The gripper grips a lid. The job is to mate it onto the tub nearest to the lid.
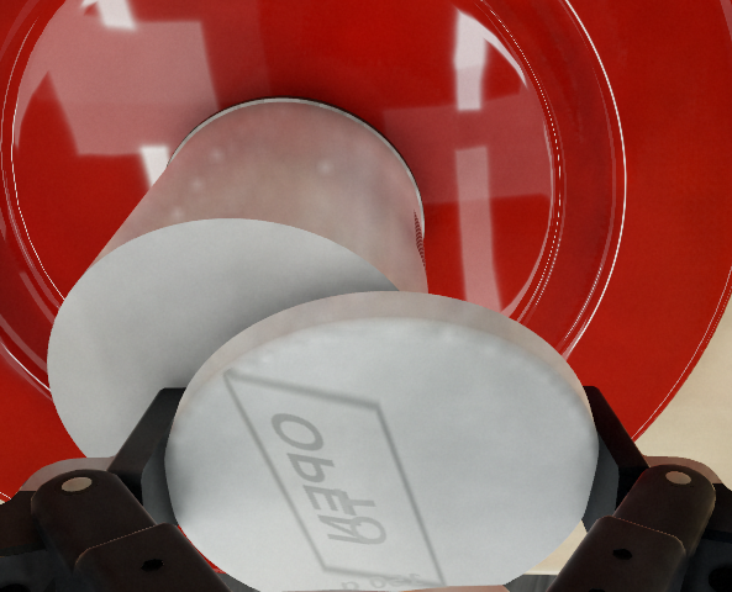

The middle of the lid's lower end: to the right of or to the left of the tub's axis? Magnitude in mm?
28.1 mm right
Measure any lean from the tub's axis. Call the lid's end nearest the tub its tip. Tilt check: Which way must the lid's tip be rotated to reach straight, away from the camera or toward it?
The tip must be rotated 7° away from the camera.
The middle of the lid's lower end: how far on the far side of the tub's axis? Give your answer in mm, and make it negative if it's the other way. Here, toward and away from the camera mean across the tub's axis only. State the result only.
+4.6
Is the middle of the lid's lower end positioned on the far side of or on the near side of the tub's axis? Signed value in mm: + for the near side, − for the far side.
-4.6
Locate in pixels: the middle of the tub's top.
[249, 390]
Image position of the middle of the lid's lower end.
[389, 457]
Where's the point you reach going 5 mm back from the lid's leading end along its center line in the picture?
[389, 477]
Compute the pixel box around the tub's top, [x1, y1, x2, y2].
[45, 218, 436, 526]
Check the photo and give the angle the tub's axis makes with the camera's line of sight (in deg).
37
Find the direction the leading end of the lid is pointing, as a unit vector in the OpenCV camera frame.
[-0.10, -0.58, 0.81]
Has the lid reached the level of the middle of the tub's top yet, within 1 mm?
no
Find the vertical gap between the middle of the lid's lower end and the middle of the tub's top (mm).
11.2
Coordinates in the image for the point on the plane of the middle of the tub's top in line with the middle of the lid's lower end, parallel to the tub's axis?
[388, 421]
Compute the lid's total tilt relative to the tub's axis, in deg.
7
